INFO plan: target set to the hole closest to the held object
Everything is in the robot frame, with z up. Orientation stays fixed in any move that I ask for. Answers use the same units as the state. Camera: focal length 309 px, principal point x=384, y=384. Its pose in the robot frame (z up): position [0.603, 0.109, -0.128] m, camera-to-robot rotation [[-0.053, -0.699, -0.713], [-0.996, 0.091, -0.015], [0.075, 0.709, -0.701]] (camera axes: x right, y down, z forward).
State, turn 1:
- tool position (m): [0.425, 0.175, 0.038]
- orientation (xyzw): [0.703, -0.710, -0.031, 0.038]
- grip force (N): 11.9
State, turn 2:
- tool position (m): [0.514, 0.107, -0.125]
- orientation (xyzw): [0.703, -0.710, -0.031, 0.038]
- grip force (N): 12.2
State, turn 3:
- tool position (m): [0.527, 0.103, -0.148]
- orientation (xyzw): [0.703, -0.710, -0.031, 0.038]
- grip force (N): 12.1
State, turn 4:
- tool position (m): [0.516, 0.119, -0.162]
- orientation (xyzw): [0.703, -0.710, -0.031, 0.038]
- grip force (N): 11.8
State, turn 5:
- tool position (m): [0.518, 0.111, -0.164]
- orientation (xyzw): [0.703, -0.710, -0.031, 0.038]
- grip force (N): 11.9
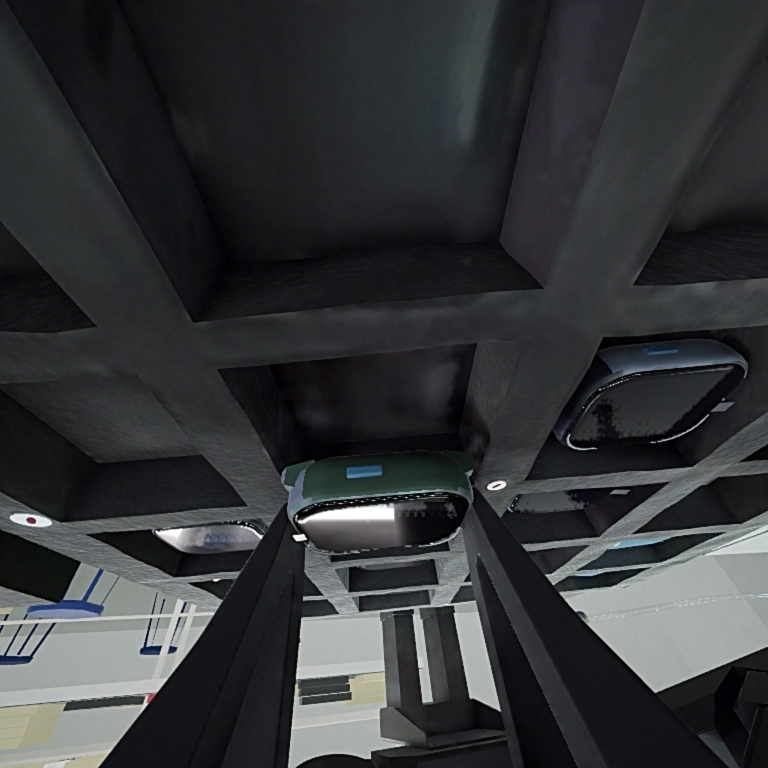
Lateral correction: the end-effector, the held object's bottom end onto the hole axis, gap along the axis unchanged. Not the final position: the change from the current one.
[0.016, -0.001, 0.000]
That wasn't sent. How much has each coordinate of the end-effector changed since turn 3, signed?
[-0.009, 0.008, -0.016]
